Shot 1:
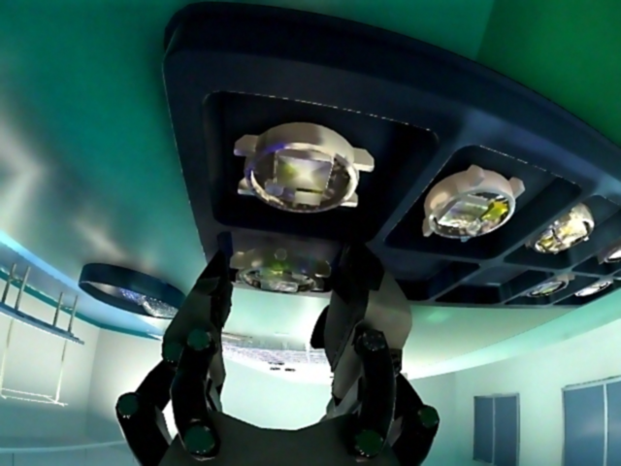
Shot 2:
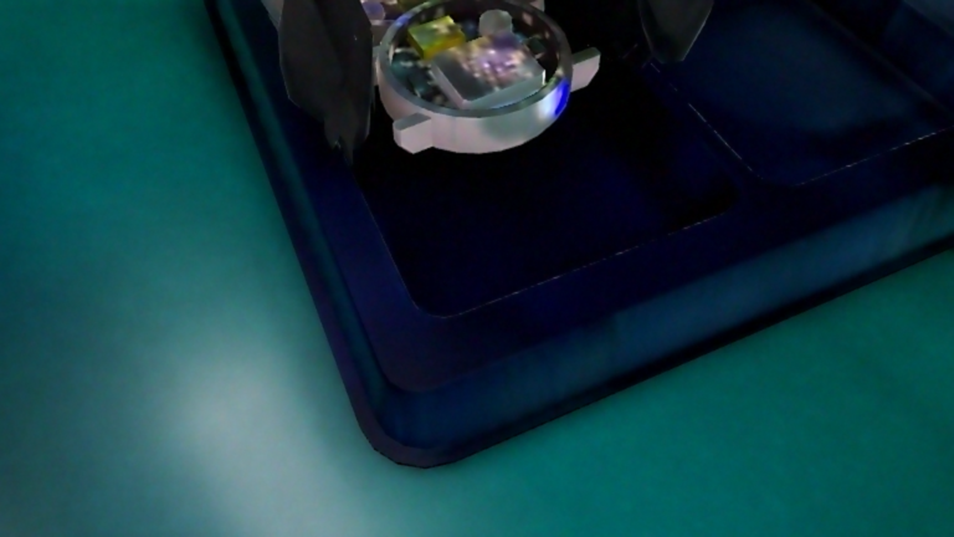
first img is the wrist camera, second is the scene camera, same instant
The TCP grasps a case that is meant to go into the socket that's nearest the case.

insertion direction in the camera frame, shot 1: [0.05, -0.87, 0.48]
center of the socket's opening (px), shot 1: [283, 268]
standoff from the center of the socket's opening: 2.3 mm
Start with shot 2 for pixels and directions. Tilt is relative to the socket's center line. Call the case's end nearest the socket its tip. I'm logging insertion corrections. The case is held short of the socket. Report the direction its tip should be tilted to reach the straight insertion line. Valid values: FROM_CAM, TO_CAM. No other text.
TO_CAM
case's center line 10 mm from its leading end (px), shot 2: [474, 49]
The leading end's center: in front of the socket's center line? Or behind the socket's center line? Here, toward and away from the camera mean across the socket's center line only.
behind
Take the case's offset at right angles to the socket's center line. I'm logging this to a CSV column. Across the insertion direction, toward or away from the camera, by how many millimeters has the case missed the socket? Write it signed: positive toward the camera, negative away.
-11.6
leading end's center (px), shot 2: [474, 90]
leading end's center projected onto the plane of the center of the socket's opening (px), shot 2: [475, 99]
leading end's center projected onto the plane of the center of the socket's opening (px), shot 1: [281, 256]
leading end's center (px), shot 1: [281, 261]
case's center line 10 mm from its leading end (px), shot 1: [279, 282]
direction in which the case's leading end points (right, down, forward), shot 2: [0.01, 0.57, 0.82]
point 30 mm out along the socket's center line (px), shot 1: [277, 327]
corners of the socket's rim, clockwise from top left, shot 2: [311, 87], [578, 10], [751, 201], [423, 326]
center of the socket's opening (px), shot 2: [514, 140]
